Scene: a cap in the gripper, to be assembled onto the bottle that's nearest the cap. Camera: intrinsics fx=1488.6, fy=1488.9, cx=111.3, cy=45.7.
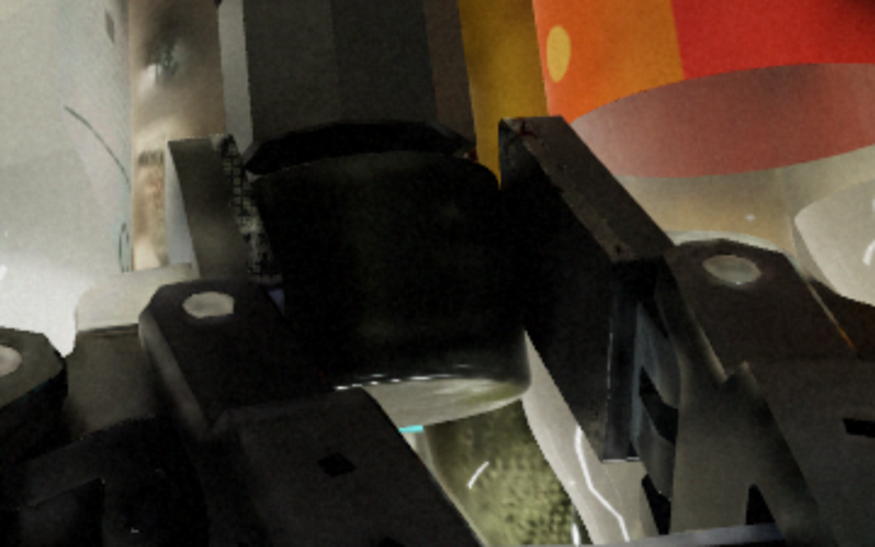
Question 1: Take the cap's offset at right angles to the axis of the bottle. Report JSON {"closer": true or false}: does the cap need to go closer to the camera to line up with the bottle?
{"closer": true}
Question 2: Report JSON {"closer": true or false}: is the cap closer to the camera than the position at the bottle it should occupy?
{"closer": false}
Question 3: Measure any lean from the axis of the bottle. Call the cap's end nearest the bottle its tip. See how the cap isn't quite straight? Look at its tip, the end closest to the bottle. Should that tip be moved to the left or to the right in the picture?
Right
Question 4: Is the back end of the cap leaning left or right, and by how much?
Right, 3°
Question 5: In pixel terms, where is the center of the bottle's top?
(350, 157)
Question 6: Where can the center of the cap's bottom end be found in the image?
(354, 199)
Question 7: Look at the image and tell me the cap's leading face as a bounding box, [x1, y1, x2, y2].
[214, 150, 497, 239]
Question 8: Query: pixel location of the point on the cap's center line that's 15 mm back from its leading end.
(373, 325)
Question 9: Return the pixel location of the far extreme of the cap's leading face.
(358, 236)
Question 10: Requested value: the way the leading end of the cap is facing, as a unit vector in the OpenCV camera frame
[-0.08, -0.91, 0.40]
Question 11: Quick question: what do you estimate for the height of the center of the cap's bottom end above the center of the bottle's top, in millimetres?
4.0
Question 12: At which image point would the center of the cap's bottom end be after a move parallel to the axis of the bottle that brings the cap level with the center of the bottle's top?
(351, 166)
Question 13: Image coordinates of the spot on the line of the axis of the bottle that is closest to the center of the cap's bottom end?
(354, 190)
